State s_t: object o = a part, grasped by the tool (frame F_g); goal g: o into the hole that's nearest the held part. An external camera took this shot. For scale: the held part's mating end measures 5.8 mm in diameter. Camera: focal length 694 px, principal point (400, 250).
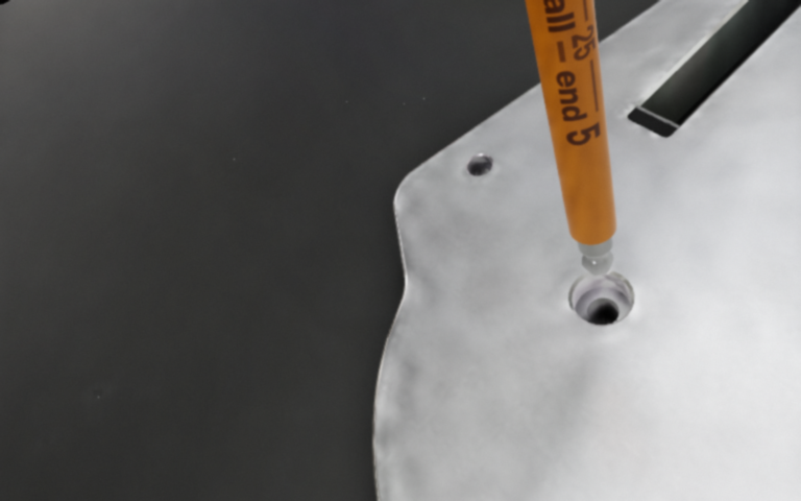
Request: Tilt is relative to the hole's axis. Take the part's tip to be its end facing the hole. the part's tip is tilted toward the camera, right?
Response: yes
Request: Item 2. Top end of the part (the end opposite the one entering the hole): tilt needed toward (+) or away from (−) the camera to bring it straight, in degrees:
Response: 5°
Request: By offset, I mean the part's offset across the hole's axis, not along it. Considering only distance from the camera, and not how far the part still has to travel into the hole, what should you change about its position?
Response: Move it farther from the camera
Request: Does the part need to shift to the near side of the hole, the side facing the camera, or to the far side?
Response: far
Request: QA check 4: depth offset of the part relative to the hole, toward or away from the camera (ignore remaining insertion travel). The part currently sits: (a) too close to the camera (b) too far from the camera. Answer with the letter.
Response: a
